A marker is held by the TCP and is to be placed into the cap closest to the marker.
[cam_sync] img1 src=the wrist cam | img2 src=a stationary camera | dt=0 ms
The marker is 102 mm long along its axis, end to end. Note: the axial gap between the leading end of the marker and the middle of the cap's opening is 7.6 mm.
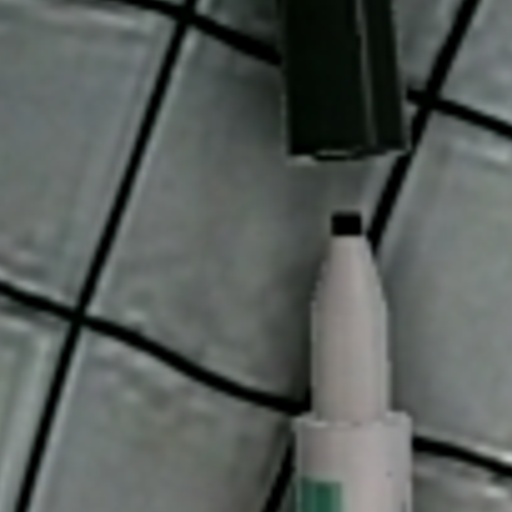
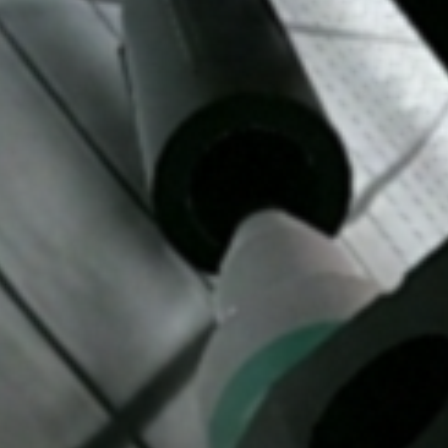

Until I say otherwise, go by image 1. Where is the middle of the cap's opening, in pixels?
(348,156)
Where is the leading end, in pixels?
(347,213)
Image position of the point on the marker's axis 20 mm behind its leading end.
(350,363)
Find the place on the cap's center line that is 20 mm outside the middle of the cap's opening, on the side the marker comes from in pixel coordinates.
(360,306)
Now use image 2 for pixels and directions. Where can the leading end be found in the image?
(262,225)
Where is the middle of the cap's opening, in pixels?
(254,191)
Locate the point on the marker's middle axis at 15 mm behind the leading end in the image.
(291,306)
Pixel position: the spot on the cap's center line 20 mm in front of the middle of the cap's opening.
(296,307)
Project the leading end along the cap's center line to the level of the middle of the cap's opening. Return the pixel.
(247,185)
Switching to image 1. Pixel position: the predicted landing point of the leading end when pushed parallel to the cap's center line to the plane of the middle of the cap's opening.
(342,156)
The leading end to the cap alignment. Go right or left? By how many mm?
0.8 mm right
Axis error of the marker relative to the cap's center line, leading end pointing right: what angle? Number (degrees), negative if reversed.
3
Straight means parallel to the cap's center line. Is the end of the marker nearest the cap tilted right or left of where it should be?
right
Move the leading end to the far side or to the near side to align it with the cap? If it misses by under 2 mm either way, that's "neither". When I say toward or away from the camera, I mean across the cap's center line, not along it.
neither
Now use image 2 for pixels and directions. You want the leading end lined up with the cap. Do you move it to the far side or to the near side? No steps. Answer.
far side
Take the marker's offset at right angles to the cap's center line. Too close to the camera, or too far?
Too close.
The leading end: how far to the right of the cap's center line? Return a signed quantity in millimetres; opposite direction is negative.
-0.3
